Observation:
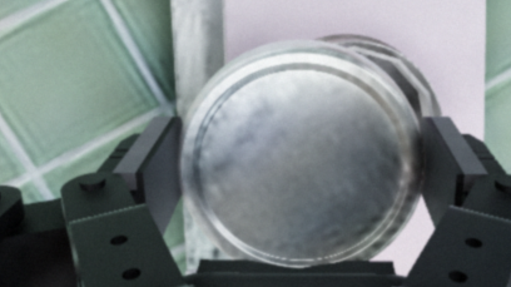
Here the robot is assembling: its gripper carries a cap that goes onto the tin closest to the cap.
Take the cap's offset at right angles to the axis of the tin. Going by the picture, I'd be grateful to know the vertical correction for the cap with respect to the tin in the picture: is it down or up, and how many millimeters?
Down, 1.3 mm
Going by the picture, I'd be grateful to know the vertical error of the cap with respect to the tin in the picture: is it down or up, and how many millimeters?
Up, 1.3 mm
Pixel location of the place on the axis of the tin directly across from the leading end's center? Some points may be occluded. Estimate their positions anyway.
x=366, y=156
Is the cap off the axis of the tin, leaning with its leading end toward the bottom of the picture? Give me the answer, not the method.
No
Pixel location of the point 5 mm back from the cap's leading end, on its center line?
x=300, y=163
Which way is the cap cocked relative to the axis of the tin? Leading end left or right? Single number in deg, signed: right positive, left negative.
13
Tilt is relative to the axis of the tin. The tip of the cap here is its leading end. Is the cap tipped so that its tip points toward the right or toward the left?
Its tip points toward the right.
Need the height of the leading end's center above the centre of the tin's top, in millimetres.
15.3 mm
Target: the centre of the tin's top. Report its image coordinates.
x=350, y=141
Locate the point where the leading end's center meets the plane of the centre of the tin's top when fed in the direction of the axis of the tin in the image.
x=290, y=141
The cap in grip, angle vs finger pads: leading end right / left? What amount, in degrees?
0°
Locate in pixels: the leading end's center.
x=301, y=156
